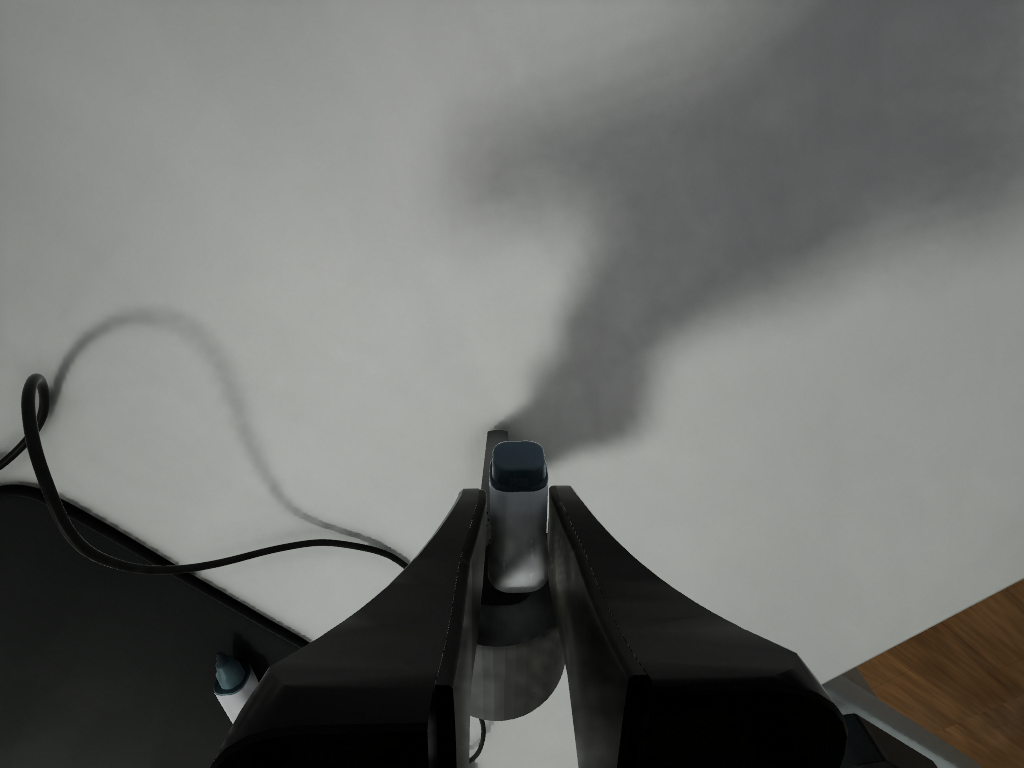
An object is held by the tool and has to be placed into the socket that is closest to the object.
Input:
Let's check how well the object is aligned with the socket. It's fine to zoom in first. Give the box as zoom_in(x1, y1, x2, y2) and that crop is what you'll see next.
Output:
zoom_in(410, 460, 640, 690)
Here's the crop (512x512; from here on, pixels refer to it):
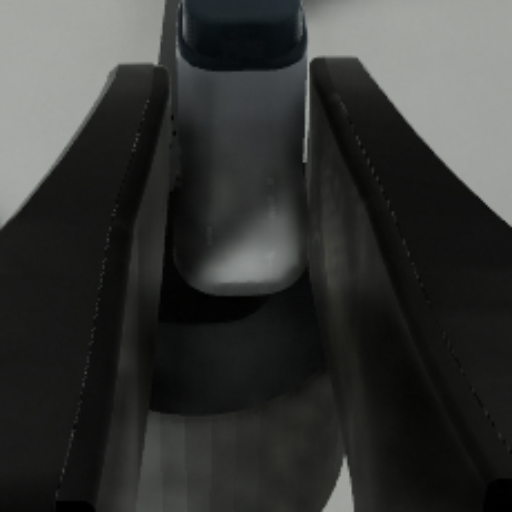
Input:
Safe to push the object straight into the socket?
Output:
No. Tilt the object's back end 2.1° closer to the camera, pivoting on its leading end. Shift the object 5.0 mm left. Then guide it straight in.
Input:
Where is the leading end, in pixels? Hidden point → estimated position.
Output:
[240, 239]
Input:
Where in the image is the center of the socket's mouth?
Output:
[197, 252]
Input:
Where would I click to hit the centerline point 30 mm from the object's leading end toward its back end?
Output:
[241, 34]
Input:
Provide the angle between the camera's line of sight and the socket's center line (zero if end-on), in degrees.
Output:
38.5°
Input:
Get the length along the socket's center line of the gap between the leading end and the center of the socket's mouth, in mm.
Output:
2.3 mm
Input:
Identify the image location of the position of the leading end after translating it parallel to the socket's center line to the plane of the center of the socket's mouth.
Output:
[239, 252]
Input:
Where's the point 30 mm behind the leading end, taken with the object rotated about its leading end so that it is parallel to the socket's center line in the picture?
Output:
[247, 41]
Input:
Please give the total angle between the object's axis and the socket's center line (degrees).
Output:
2.4°
